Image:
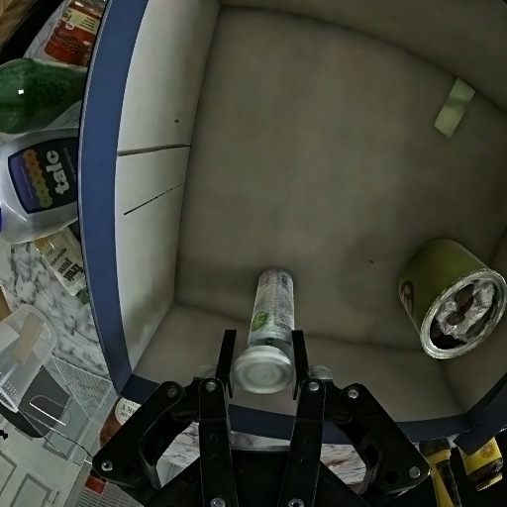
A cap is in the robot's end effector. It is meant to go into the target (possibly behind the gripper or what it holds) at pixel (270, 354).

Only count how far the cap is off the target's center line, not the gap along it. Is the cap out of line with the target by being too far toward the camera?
Yes

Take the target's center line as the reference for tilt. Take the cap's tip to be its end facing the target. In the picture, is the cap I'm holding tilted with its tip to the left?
Yes

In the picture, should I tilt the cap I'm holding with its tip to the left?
No

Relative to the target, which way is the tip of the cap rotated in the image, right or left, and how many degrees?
Left, 4 degrees

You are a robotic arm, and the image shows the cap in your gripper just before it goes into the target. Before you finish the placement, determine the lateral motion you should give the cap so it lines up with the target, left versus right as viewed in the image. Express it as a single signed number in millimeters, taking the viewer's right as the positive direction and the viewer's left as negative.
+4 mm

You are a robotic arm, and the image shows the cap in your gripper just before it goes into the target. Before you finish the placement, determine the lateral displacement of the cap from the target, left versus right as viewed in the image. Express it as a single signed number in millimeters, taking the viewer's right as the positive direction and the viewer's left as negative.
-4 mm

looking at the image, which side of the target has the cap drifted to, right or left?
left
